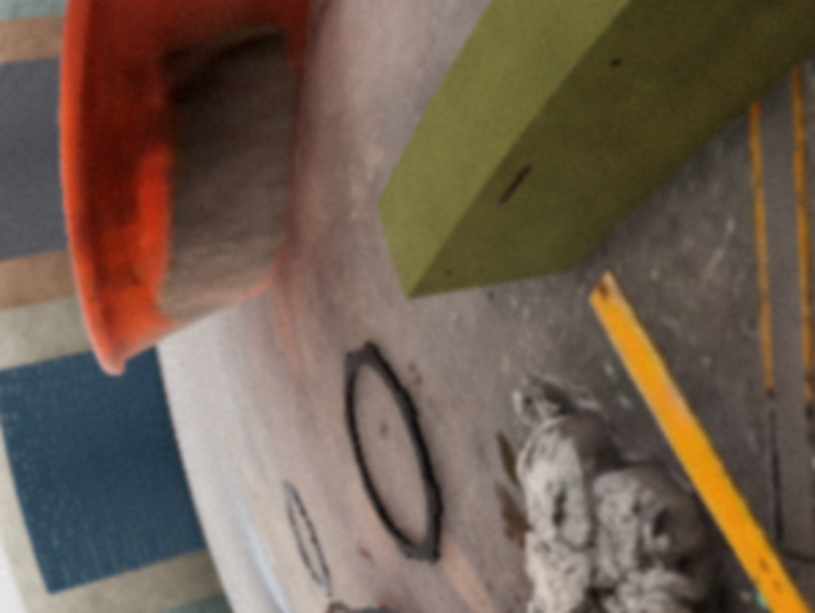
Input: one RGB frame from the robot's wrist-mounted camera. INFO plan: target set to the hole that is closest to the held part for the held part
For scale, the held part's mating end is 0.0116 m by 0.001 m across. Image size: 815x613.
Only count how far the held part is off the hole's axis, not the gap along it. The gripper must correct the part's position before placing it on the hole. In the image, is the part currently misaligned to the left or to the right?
To the right
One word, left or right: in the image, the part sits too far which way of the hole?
right
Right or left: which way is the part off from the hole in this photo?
It's off to the right.
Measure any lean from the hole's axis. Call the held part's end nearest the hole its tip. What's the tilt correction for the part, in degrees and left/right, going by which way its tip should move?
5° right
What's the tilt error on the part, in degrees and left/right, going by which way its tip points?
5° left
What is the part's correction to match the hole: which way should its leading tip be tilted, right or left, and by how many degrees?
Right, 5 degrees
